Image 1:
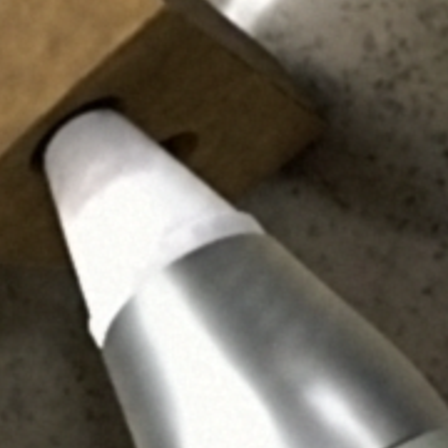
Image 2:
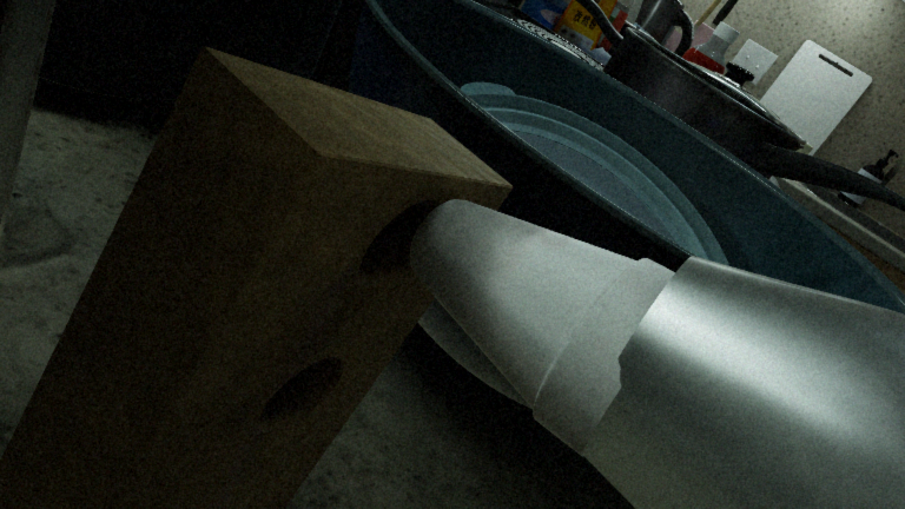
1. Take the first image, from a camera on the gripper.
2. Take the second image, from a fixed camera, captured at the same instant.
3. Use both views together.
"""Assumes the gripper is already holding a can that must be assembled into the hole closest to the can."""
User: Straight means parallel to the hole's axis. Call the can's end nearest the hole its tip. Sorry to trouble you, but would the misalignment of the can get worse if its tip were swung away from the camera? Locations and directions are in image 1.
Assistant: Yes
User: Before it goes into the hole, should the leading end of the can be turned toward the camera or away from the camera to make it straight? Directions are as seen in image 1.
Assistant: toward
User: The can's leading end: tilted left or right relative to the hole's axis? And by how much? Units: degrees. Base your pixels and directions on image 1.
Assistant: 2 degrees right
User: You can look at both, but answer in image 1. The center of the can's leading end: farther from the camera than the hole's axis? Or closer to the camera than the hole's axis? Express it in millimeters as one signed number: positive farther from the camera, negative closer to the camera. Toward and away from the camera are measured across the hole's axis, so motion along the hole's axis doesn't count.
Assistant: -5.5
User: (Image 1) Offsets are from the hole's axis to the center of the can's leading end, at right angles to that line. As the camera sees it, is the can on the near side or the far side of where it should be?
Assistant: the near side
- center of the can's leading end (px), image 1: (80, 135)
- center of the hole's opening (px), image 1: (78, 136)
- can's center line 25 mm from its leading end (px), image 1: (139, 225)
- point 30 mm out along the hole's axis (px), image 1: (158, 245)
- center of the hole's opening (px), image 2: (403, 244)
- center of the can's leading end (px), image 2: (431, 233)
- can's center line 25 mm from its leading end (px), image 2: (534, 297)
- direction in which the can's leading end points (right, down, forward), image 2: [-0.78, -0.49, 0.40]
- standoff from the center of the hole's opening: 2.7 mm
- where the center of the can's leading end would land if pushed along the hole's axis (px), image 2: (421, 224)
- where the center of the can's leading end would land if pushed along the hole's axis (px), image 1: (73, 125)
